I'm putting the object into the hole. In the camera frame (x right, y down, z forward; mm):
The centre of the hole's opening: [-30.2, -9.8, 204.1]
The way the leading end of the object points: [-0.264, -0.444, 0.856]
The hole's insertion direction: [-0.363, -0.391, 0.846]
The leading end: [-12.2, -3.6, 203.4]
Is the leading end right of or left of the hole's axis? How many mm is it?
right, 15.6 mm

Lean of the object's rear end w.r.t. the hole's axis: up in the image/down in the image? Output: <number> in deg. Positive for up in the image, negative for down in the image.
-2.5

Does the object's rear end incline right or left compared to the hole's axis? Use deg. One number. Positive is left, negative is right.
5.9

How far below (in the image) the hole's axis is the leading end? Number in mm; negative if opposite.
5.3
